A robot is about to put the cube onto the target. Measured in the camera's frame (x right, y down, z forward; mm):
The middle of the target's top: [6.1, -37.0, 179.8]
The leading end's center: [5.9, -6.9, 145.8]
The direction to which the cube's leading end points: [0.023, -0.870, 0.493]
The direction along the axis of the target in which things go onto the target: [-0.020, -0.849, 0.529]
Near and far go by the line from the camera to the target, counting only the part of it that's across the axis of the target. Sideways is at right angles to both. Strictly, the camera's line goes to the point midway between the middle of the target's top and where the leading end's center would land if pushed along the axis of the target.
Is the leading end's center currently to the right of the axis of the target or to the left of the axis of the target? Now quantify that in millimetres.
0 mm
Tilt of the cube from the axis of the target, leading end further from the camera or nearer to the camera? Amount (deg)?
Nearer, 2°
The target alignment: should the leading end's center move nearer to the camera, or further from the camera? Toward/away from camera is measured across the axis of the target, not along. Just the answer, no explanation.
Further
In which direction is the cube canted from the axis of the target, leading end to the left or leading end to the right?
Right
